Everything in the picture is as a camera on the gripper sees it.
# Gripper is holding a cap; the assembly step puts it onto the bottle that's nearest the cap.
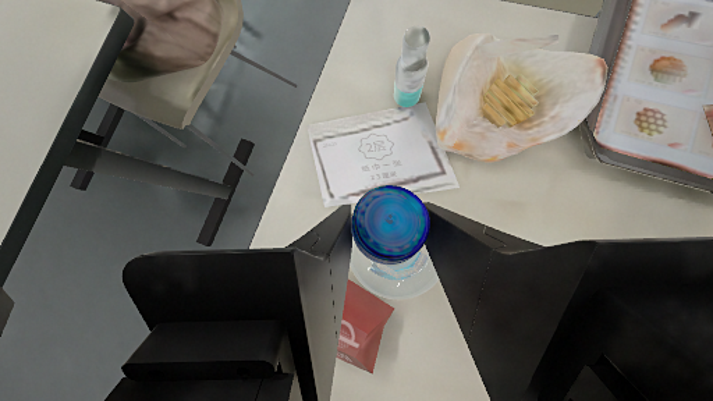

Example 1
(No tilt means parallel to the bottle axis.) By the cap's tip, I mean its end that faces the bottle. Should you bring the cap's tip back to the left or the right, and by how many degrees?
The right, 6°
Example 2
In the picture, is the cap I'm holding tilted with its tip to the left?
Yes
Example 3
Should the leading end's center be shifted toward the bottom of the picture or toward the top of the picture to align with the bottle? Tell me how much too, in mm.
down, 10 mm
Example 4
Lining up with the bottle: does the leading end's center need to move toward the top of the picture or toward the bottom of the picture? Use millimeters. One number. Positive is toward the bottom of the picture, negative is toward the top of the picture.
+10
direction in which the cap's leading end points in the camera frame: [0.01, 0.34, 0.94]
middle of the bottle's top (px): (400, 250)
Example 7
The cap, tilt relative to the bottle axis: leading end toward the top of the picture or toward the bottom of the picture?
down
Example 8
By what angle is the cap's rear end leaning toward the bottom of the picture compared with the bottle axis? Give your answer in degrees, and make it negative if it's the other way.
-12
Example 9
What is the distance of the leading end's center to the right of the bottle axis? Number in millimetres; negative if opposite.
-6
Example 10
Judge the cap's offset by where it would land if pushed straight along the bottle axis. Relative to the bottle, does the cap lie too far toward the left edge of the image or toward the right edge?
It lies too far toward the left edge.
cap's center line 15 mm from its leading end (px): (391, 220)
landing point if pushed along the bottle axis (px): (386, 228)
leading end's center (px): (386, 228)
